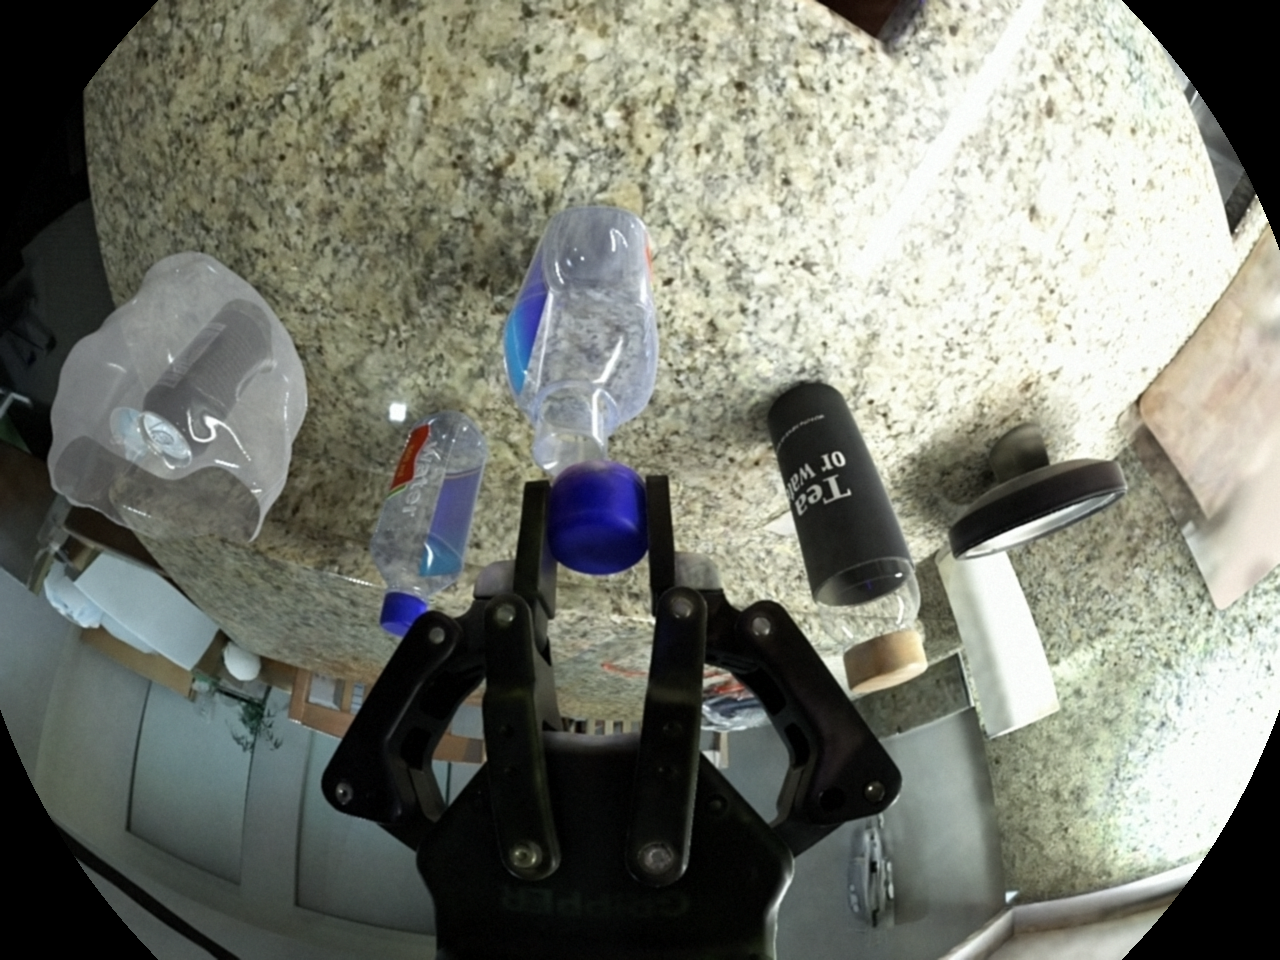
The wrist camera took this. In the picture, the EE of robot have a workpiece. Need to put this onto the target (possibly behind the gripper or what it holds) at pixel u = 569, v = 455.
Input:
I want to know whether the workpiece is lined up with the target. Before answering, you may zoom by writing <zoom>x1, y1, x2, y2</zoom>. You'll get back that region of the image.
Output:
<zoom>460, 350, 710, 600</zoom>
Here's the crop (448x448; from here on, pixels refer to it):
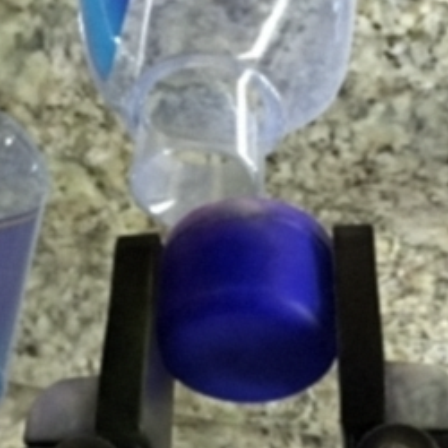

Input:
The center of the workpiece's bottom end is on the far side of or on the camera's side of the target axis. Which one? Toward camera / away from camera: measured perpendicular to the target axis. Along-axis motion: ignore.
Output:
Far side

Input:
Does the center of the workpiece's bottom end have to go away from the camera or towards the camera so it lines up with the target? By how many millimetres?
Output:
1.8 mm towards

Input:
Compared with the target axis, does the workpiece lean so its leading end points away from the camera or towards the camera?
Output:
Away

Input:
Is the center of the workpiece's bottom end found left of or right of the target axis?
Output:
Right

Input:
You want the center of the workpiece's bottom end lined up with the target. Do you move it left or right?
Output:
Left

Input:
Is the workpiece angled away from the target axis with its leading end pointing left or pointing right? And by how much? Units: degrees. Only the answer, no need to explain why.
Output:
1° right
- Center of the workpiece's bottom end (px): [249, 260]
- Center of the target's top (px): [196, 189]
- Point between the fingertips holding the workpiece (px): [248, 260]
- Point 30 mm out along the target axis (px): [184, 325]
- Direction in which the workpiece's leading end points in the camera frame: [-0.03, -0.70, 0.71]
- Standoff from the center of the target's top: 14.6 mm
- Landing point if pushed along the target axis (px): [251, 199]
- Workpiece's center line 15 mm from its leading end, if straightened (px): [247, 332]
